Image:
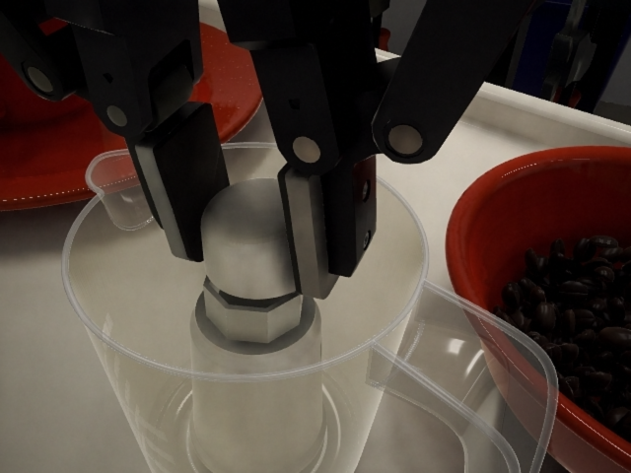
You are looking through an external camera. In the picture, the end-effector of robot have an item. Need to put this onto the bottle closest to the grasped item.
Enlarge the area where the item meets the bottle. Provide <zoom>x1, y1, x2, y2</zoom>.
<zoom>190, 140, 380, 330</zoom>
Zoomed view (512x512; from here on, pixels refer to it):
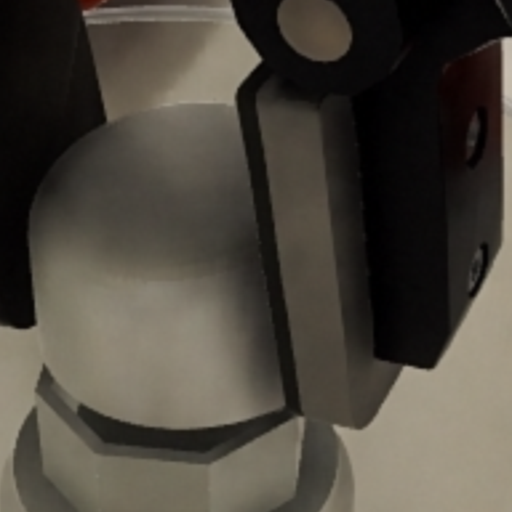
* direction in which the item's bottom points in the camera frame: [0.07, 0.75, 0.66]
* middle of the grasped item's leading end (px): (204,305)

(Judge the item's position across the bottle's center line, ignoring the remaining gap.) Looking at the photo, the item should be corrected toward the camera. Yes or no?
Yes

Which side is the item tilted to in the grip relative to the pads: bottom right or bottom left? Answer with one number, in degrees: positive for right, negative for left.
-0.1
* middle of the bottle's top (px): (174,365)

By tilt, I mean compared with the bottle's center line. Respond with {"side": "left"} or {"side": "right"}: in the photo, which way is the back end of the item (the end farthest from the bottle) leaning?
{"side": "left"}
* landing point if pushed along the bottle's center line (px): (204,326)
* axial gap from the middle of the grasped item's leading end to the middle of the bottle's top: 3 mm
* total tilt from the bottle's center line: 6.9°
